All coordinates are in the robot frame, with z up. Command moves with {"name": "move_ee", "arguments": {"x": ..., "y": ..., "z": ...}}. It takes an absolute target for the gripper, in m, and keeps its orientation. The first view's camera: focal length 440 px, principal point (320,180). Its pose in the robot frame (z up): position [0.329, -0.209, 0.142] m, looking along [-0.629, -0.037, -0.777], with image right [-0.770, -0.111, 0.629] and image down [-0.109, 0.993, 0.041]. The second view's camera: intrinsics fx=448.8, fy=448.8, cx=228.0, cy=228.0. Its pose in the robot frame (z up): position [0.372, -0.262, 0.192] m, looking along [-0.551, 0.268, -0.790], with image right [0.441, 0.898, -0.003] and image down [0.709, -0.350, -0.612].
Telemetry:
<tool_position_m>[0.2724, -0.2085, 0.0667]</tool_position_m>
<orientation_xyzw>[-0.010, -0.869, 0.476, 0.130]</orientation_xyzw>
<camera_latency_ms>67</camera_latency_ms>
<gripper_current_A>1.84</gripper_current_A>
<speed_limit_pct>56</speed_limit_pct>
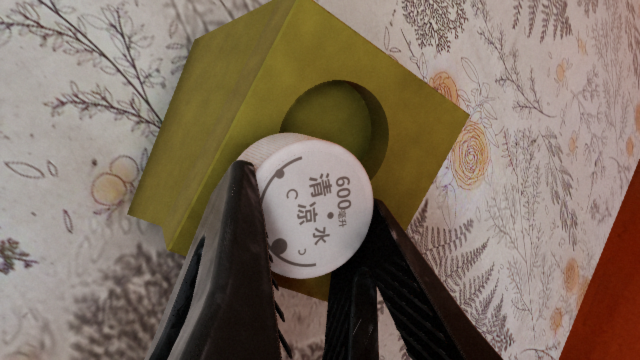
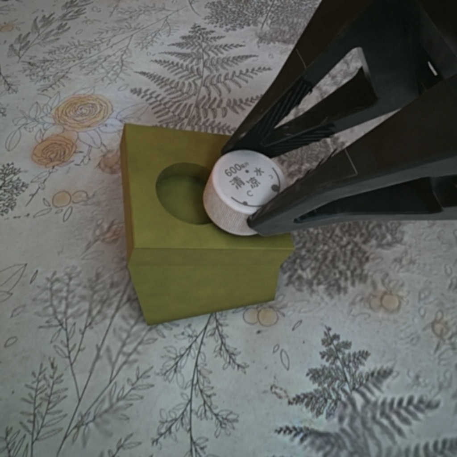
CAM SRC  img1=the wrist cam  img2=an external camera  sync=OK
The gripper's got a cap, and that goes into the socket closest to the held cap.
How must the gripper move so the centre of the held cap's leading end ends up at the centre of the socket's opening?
{"name": "move_ee", "arguments": {"x": 0.2602, "y": -0.2229, "z": 0.0673}}
